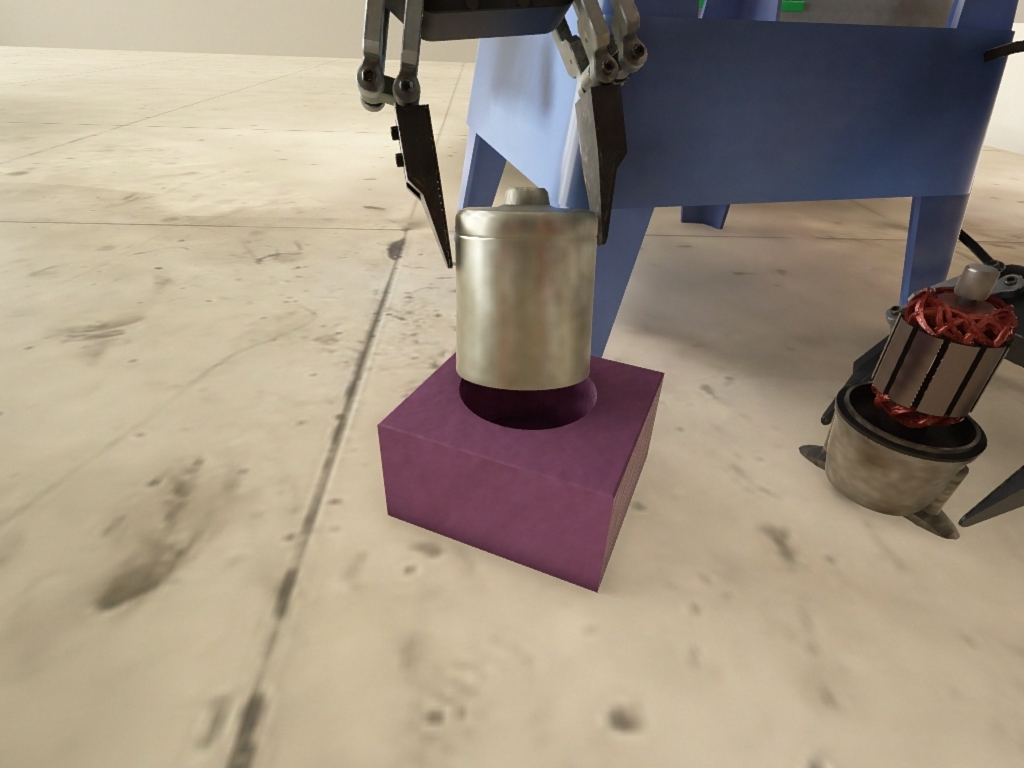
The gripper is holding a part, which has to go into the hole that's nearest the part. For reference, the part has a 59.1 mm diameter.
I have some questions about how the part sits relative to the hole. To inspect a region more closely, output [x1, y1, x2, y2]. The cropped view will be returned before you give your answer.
[310, 50, 750, 490]
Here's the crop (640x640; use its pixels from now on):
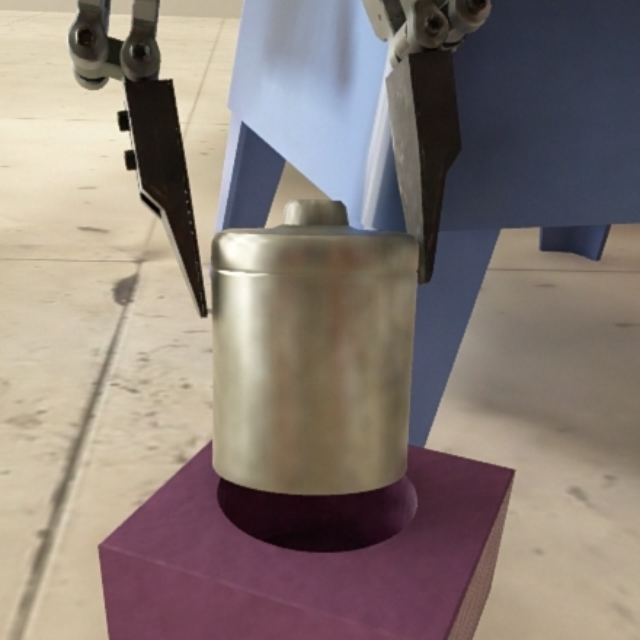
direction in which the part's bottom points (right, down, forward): [-0.02, 0.95, 0.31]
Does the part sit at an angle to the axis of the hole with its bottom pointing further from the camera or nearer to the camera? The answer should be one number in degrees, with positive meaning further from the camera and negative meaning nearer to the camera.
-15
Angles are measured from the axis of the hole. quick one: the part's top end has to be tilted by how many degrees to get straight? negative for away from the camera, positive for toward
+15°
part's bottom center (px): [309, 464]
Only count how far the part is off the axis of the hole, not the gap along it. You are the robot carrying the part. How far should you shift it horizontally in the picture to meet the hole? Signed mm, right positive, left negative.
+2.8 mm
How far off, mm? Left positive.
2.8 mm
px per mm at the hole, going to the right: 3.2
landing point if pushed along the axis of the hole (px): [308, 491]
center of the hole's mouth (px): [317, 491]
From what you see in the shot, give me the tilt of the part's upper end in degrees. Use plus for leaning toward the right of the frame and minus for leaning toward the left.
-2°
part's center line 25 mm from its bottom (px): [311, 383]
